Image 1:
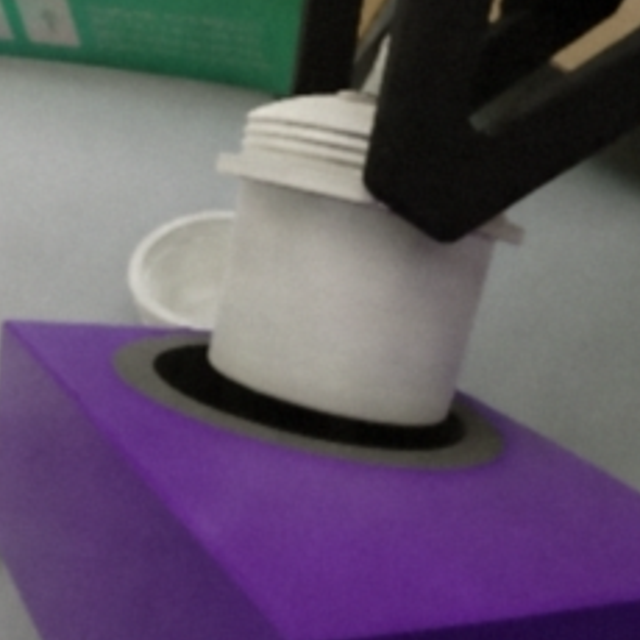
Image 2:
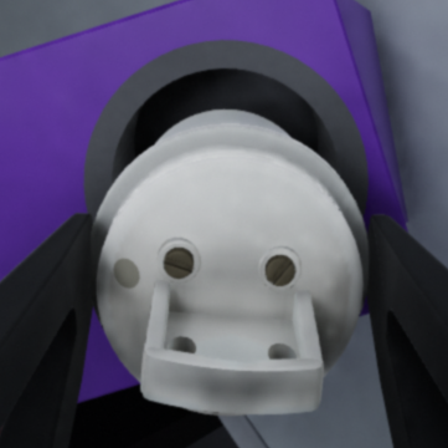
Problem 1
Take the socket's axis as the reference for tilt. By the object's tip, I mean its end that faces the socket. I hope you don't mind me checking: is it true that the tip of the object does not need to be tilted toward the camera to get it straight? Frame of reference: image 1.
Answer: Yes

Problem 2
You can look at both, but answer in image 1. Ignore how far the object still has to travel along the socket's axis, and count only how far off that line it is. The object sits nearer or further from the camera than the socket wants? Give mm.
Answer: Further, 0.8 mm.

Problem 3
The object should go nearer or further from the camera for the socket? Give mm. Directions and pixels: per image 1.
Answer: Nearer, 0.8 mm.

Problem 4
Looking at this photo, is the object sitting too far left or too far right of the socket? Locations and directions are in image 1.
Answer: It's sitting too far right.
